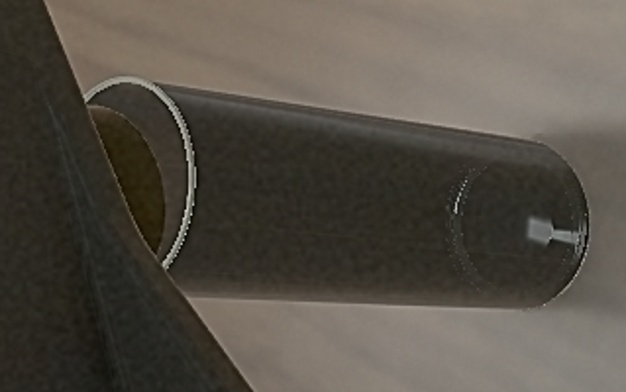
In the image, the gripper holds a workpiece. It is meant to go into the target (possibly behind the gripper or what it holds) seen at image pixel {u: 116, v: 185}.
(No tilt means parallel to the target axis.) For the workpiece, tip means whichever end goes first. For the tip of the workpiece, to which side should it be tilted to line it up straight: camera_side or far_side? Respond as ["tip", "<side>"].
["tip", "camera_side"]

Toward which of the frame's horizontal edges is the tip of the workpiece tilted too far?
Toward the top edge

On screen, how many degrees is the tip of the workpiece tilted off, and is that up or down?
9°, up

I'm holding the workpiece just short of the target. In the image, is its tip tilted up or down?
Up

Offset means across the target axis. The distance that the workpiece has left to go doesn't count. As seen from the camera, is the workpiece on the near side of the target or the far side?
near

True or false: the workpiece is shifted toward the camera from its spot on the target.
True

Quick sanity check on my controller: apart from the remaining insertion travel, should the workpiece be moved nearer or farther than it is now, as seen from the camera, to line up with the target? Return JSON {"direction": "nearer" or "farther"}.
{"direction": "farther"}

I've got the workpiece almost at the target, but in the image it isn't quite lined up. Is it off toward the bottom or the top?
bottom

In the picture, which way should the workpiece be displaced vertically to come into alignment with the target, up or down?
Up
